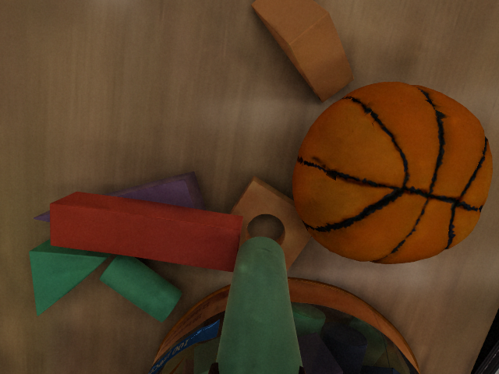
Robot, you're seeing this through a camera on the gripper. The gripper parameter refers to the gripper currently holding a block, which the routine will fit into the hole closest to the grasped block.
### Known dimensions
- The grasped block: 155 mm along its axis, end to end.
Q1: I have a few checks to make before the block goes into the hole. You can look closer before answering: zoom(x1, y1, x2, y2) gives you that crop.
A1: zoom(130, 84, 420, 374)
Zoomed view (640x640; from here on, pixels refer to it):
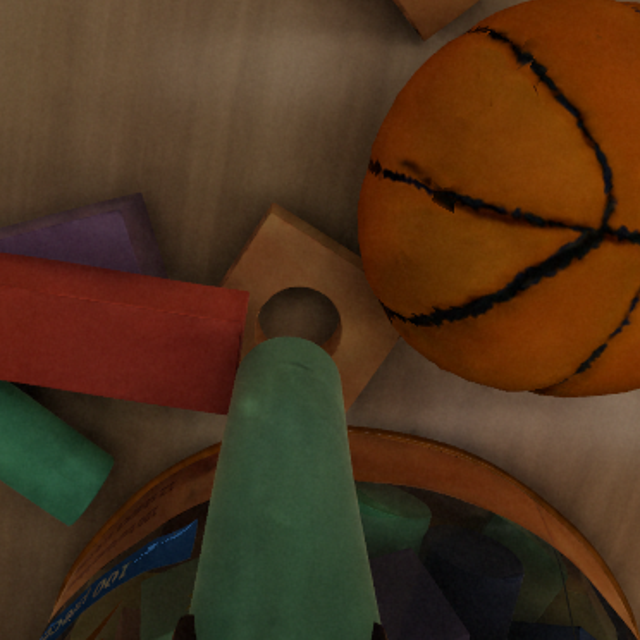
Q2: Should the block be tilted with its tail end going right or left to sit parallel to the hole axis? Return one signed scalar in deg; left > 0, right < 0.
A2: 1
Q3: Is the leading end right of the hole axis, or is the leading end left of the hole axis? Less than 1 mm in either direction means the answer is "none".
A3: left
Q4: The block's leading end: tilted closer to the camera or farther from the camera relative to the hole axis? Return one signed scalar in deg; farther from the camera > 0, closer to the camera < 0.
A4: 1
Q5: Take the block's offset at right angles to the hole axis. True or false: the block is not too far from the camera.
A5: True
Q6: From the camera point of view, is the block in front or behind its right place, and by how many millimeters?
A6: In front, 2.2 mm
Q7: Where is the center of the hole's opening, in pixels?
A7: (297, 329)
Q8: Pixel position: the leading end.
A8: (287, 384)
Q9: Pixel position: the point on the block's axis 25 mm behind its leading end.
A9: (287, 420)
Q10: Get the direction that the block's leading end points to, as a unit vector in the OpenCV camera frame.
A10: [0.04, -0.22, 0.97]
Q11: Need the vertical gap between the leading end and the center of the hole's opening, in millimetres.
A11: 56.1
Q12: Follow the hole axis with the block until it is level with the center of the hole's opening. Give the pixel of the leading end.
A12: (291, 324)
